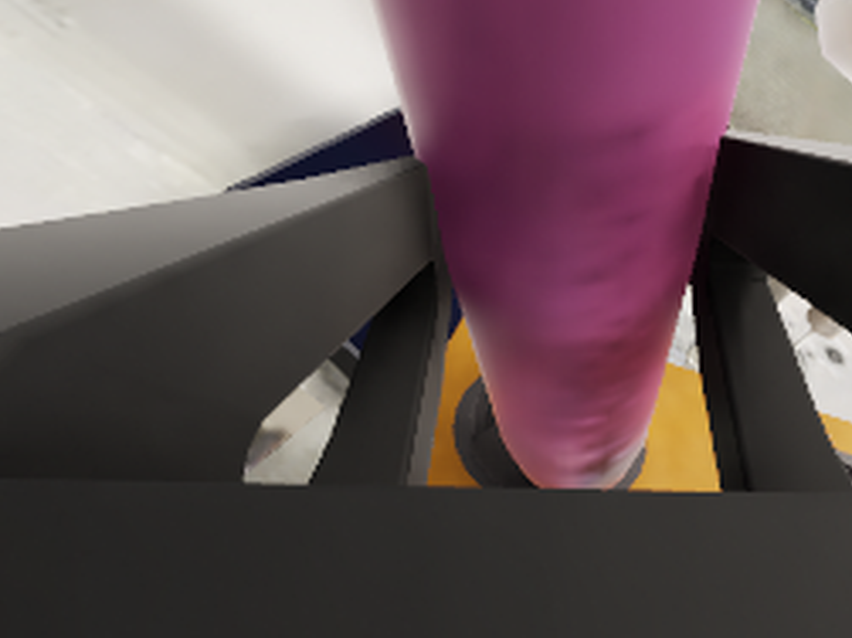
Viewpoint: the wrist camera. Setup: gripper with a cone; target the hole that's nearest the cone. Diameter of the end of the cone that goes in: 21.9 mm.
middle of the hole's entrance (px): (550, 429)
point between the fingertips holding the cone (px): (569, 193)
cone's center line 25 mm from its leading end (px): (573, 331)
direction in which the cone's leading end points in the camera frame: [0.04, 0.76, 0.65]
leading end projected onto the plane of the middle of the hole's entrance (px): (570, 461)
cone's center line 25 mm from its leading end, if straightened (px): (600, 320)
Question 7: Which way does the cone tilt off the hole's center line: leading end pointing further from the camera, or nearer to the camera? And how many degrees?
6° further
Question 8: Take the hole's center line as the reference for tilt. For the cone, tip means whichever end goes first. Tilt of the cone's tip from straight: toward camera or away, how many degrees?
Away, 6°
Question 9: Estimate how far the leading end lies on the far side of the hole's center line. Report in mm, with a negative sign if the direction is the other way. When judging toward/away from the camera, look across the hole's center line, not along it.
-4.8
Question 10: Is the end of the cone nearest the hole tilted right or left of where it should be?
right
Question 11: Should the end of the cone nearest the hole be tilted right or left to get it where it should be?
left
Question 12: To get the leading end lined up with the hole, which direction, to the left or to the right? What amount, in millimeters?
3.9 mm left
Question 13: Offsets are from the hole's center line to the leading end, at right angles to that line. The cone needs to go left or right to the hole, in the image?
Left
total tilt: 9°
